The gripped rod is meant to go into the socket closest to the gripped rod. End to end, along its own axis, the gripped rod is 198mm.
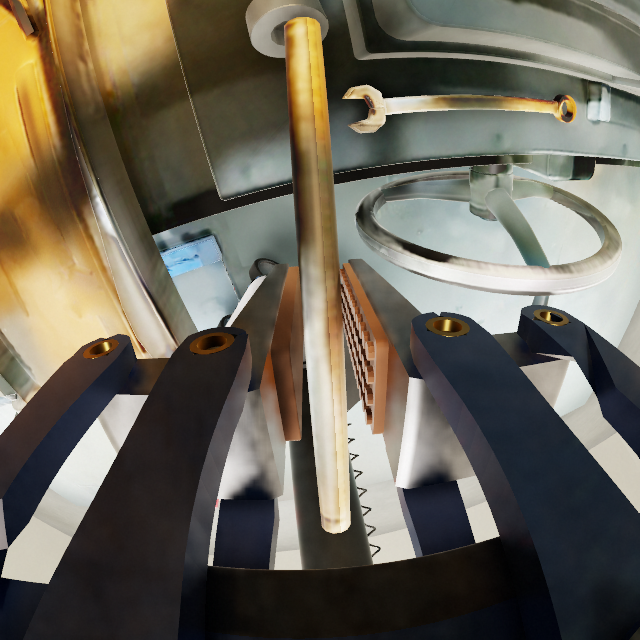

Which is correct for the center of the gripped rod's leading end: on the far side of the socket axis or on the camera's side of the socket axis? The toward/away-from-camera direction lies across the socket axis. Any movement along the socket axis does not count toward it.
camera's side

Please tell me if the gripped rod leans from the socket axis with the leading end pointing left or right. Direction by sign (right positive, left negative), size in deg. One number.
10.6

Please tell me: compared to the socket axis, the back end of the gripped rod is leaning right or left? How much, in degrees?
left, 10.6°

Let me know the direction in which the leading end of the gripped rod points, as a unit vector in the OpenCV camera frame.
[-0.07, -0.97, -0.22]

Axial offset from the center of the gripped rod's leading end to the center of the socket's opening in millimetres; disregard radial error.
4.1 mm

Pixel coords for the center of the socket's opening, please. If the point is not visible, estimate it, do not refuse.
(290, 33)

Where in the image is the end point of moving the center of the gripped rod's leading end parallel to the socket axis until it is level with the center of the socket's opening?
(299, 21)

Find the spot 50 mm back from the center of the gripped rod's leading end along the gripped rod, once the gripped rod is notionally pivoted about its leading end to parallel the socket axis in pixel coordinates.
(337, 133)

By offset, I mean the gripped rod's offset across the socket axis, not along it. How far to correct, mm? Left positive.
4.8 mm

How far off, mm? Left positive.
-4.8 mm

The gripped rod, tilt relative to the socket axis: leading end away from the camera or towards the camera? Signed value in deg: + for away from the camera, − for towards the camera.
-6.8

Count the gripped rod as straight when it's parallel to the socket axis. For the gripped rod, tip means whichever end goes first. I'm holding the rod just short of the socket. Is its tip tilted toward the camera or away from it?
Toward the camera.

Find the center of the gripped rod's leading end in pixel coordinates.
(302, 27)

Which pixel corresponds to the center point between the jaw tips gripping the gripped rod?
(321, 297)

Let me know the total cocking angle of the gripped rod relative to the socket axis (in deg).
12.5°
